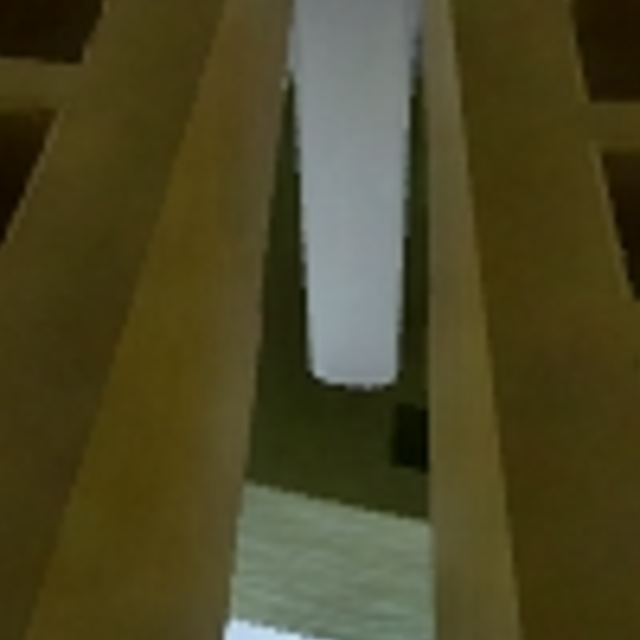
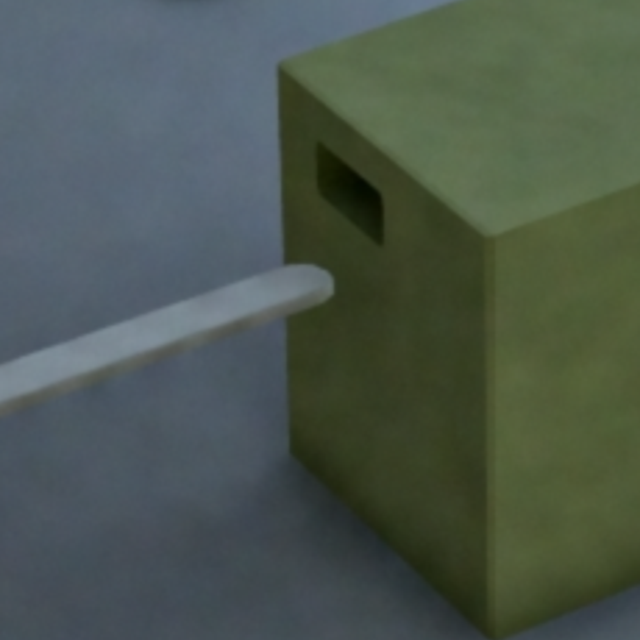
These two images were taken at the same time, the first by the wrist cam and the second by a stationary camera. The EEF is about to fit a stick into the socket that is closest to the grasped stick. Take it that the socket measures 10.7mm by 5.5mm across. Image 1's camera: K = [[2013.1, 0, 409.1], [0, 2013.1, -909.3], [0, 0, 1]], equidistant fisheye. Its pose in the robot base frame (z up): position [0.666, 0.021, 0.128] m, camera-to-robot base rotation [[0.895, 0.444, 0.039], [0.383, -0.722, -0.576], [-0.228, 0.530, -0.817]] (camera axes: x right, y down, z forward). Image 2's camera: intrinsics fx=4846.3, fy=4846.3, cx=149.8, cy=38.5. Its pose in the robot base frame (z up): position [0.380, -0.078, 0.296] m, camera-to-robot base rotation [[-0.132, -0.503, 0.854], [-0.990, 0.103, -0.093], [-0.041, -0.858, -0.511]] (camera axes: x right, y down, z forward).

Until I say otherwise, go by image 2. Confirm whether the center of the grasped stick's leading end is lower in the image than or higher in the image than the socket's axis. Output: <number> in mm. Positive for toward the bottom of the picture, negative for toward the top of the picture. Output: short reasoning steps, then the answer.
Leading end at (326, 276), socket at (349, 193)
Gap along the axis ≈ 7.1 mm
Pushed straight in, it lands at (399, 250)
Its miss has a component of 69.7 px toward the bottom of the picture
Scale that way ≈ 11.92 px/mm
Offset = 69.7 / 11.92 = 5.8 mm
Answer: +5.8
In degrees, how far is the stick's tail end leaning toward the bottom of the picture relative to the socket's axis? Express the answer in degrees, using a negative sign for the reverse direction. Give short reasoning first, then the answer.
Leading end at (326, 276)
20 mm back along its center line: (116, 350)
If it were straight, that would be at (117, 351)
The difference has a component of 1.5 px toward the top of the picture
At about 12.33 px/mm, that's 1.5 / 12.33 = 0.1 mm
Its tail end leans asin(0.1 / 20) = 0° that way
Answer: 0
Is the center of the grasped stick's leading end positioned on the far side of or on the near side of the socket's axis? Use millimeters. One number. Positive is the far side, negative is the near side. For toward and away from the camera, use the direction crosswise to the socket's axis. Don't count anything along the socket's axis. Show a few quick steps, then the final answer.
Image 2: leading end at (326, 276), socket at (349, 193)
Image 1: leading end at (354, 379), socket at (446, 444)
Let g be the gap along the axis, d the offset away from image 2's camera, and s the offset downward in image 2
s ≈ 5.9 mm
In image 2 it looks 4.1 mm out along the axis: 0.9 g + 0.44 d = 4.1
In image 1 it looks -7.5 mm across the axis (right is positive): 0.87 d - 0.5 s = -7.5
Solving: g = 7.1 mm, d = -5.2 mm
Answer: -5.2
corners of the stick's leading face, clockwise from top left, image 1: (318, 369), (391, 375), (390, 389), (317, 384)
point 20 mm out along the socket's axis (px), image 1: (455, 361)
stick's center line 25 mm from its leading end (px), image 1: (353, 259)
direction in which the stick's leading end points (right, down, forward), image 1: [-0.02, 0.83, 0.55]
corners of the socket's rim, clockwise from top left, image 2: (315, 137), (382, 194), (383, 250), (317, 192)
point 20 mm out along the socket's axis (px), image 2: (144, 265)
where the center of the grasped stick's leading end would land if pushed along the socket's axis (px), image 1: (355, 408)
